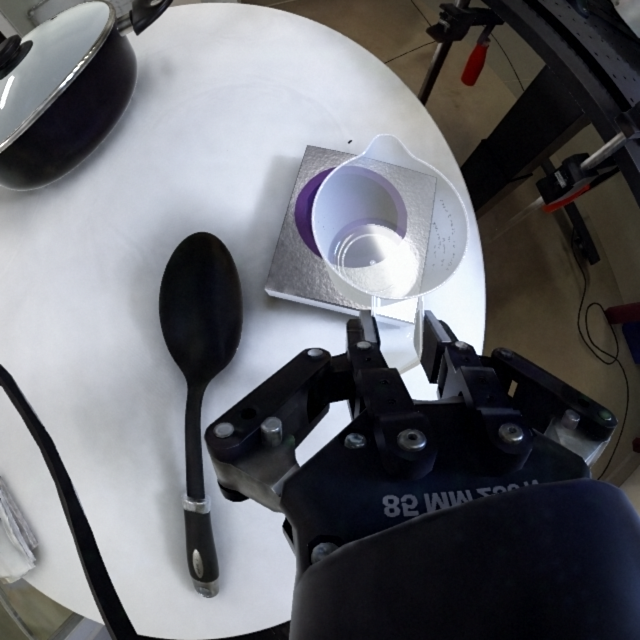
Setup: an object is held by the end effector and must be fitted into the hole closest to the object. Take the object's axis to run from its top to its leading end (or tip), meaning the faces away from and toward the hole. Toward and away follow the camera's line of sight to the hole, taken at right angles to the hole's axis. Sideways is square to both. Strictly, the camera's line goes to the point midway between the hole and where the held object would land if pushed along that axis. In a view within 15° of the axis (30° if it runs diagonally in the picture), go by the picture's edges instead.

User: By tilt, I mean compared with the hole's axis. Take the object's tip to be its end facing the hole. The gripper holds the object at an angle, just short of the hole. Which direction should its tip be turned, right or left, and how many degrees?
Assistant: Left, 3 degrees

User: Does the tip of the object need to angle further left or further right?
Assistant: Further left

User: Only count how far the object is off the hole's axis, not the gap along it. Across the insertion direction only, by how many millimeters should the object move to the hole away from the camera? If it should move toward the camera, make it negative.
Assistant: +33 mm

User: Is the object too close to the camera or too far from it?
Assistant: Too close

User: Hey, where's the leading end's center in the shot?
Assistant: (372,263)

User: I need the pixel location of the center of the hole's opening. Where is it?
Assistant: (352,213)

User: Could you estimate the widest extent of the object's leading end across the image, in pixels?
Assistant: 83

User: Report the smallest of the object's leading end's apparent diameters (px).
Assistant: 78

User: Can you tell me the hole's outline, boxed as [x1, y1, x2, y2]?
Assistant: [304, 173, 397, 257]

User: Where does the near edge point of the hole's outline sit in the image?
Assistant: (333,254)

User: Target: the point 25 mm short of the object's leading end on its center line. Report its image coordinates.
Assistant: (377,253)

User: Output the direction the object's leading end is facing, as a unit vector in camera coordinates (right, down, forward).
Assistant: [0.03, 0.10, 0.99]

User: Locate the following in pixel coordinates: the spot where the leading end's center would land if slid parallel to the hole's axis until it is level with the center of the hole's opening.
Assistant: (371,264)

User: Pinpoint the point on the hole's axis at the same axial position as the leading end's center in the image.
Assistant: (352,211)
